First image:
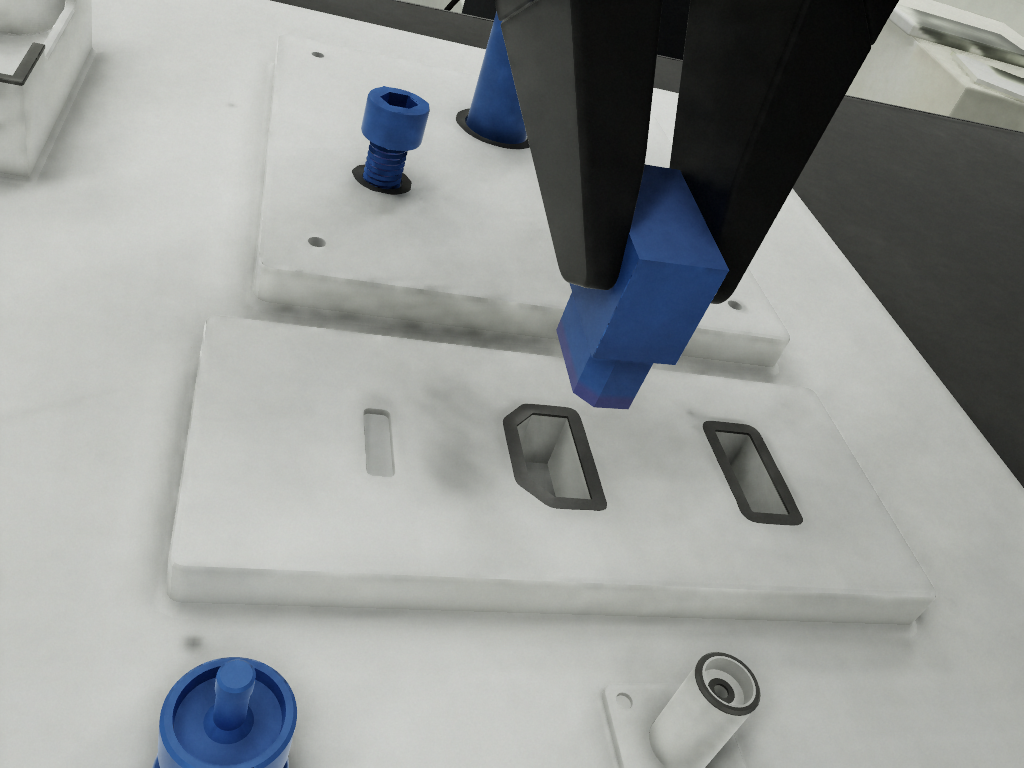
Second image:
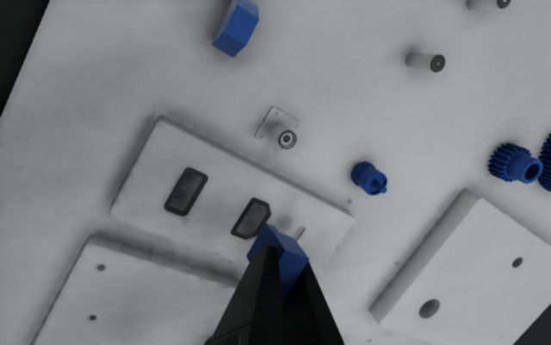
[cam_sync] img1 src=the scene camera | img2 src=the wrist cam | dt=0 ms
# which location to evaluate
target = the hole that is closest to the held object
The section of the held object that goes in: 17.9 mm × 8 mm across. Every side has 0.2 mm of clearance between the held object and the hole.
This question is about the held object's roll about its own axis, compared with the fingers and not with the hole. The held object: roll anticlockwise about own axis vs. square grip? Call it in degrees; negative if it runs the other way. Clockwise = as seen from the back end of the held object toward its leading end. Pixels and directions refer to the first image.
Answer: -0.3

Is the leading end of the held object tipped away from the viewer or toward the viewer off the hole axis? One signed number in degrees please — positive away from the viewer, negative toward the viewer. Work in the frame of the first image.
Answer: 5.1

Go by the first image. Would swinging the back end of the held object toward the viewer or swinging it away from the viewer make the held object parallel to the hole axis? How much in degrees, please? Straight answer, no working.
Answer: Away, 5.1 degrees

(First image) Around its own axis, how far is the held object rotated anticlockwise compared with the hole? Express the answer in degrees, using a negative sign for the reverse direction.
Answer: -0.2

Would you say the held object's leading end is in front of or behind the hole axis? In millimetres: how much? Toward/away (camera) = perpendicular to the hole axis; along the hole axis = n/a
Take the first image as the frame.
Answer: 0 mm

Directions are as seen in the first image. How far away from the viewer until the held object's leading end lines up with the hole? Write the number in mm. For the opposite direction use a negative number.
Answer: 0
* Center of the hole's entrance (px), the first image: (551, 453)
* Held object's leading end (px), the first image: (589, 362)
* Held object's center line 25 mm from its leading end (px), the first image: (653, 225)
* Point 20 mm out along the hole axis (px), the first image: (593, 358)
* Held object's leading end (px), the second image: (262, 241)
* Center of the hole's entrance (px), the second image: (252, 220)
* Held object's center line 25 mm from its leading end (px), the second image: (282, 274)
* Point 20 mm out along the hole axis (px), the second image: (262, 242)
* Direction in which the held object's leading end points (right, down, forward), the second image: [-0.33, -0.32, 0.89]
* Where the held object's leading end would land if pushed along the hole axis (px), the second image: (253, 220)
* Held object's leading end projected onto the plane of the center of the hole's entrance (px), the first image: (549, 454)

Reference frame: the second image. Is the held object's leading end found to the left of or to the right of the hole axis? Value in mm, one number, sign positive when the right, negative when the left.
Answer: 0
